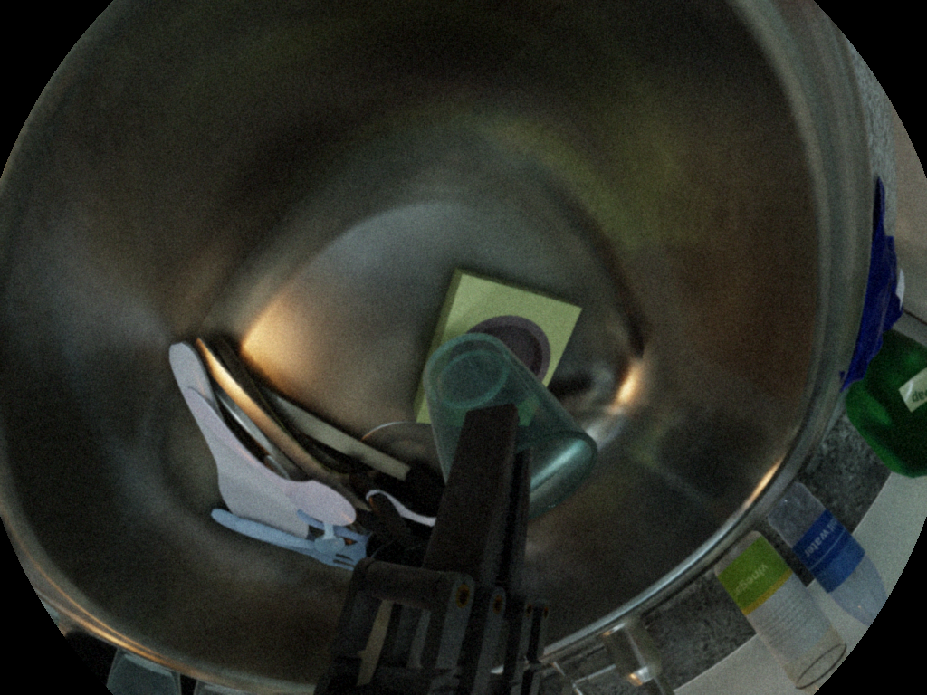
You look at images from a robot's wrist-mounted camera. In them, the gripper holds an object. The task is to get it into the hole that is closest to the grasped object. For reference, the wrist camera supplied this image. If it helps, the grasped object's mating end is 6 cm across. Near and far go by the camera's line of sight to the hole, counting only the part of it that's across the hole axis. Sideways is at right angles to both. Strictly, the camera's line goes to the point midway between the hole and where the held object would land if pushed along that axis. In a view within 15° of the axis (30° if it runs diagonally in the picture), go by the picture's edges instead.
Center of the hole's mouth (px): (500, 367)
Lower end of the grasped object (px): (467, 371)
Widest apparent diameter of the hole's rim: 92 px
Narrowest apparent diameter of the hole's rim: 73 px
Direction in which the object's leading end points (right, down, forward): [-0.30, -0.54, 0.79]
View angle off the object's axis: 42°
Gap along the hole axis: 6 mm
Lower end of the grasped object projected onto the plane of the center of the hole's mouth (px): (464, 366)
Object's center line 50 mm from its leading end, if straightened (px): (492, 419)
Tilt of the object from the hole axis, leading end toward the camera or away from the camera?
Toward
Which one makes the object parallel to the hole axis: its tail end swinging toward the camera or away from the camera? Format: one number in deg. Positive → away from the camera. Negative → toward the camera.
-8
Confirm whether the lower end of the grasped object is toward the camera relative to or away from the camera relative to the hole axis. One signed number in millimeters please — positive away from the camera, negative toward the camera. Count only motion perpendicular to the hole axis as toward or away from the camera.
-16
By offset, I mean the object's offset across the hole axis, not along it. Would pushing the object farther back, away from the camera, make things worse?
No
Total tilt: 8°
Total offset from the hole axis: 25 mm
